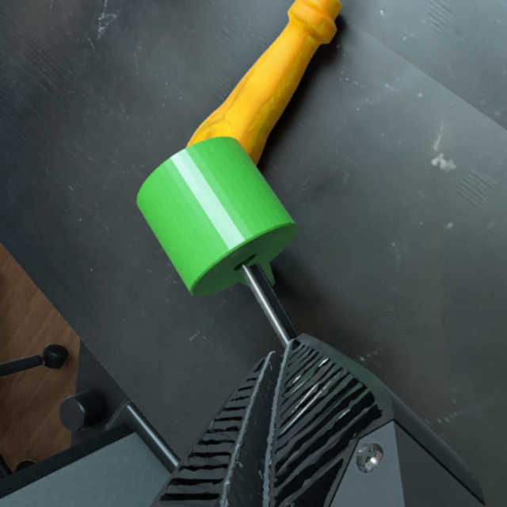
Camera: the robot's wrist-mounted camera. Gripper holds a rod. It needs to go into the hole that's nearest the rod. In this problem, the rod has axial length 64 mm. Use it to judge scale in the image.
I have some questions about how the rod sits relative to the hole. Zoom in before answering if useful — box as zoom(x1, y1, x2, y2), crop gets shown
zoom(210, 220, 350, 360)
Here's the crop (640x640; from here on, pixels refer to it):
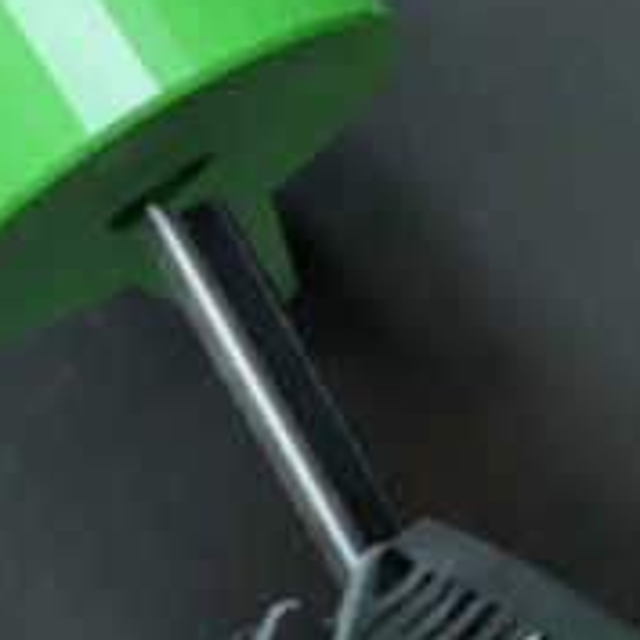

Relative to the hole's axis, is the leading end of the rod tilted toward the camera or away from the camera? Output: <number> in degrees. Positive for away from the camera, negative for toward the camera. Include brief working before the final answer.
If it were straight, the rod would be seen about 76° from end-on
It's seen about 77° from end-on
Its tail end leans 77 - 76 = 1° away from the camera, so its leading end points toward the camera
=> -1

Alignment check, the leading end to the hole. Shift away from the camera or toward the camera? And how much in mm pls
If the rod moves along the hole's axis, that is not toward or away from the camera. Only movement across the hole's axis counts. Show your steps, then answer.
Leading end at (170, 196), hole at (163, 194)
Gap along the axis ≈ 2.6 mm
Pushed straight in, it lands at (147, 160)
Its miss has a component of 37.4 px toward the camera
Scale that way ≈ 4.07 px/mm
Offset = 37.4 / 4.07 = 9.2 mm
=> away, 9.2 mm

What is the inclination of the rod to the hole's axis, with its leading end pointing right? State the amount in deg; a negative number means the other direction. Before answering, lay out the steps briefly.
Leading end at (170, 196)
20 mm back along its center line: (340, 496)
If it were straight, that would be at (357, 486)
The difference has a component of 19.9 px left
At about 17.7 px/mm, that's 19.9 / 17.7 = 1.1 mm
Its tail end leans asin(1.1 / 20) = 3° that way, so its leading end points right
=> 3

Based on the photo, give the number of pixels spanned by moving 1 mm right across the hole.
16.1

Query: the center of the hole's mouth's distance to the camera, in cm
15.9 cm

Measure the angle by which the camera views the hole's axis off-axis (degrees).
76°

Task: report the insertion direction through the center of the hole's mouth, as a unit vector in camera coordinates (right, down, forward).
[-0.53, -0.81, 0.24]
